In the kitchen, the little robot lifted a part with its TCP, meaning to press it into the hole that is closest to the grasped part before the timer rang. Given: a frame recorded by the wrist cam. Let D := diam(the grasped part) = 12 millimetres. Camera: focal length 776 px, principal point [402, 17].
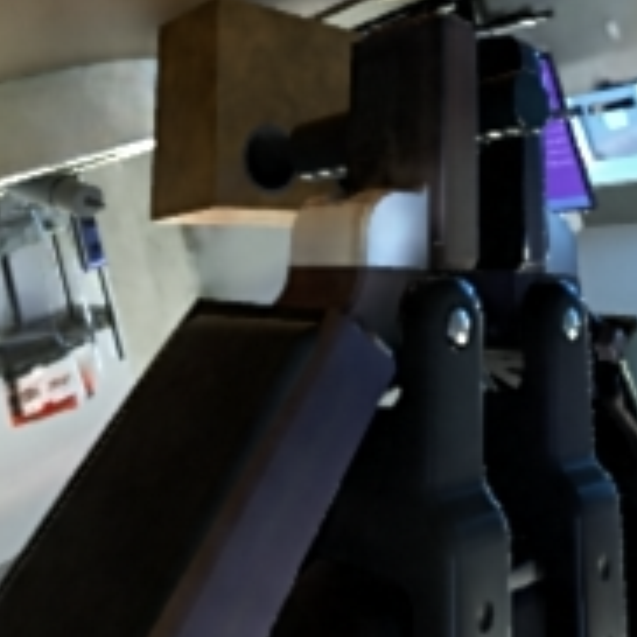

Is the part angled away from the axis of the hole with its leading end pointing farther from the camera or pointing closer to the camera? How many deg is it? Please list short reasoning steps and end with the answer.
Leading end at [311, 150]
50 mm back along its center line: [511, 105]
If it were straight, that would be at [520, 94]
The difference has a component of 11.4 px closer to the camera
At about 3.56 px/mm, that's 11.4 / 3.56 = 3.2 mm
Its tail end leans asin(3.2 / 50) = 4° that way, so its leading end points farther from the camera
Answer: 4 deg farther
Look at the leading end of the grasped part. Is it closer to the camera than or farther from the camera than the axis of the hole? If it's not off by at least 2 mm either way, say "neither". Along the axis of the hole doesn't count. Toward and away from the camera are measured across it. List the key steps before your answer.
Leading end at [311, 150], hole at [271, 159]
Gap along the axis ≈ 22.0 mm
Pushed straight in, it lands at [244, 168]
Its miss has a component of 28.3 px closer to the camera
Scale that way ≈ 3.72 px/mm
Offset = 28.3 / 3.72 = 7.6 mm
Answer: Closer
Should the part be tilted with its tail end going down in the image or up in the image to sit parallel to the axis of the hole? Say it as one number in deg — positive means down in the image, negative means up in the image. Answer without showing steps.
-1
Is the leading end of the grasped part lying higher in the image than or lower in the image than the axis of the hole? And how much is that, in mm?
0.4 mm lower
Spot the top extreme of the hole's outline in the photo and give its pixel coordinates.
[264, 129]
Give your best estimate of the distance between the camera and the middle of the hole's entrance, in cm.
17.7 cm
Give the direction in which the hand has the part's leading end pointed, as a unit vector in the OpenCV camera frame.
[-0.69, 0.25, 0.68]
